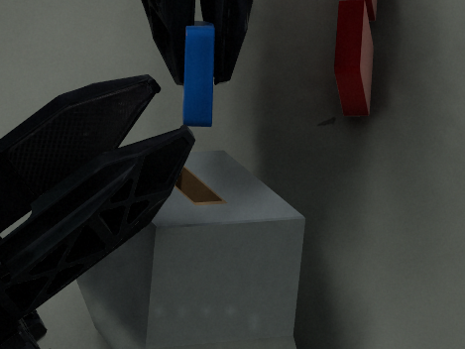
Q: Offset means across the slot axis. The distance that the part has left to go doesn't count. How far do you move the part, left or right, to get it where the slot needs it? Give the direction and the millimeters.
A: 0.8 mm left
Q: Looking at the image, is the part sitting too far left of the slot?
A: No
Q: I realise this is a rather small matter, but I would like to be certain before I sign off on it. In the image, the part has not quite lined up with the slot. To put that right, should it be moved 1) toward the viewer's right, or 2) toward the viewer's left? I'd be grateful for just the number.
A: 2
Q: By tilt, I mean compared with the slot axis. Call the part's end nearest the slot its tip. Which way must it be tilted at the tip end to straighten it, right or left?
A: left
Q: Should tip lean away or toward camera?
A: away
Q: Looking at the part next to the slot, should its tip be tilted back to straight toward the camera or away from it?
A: Its tip should be tilted back away from the camera.
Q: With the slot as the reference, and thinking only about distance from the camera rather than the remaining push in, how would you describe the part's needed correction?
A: Further from the camera
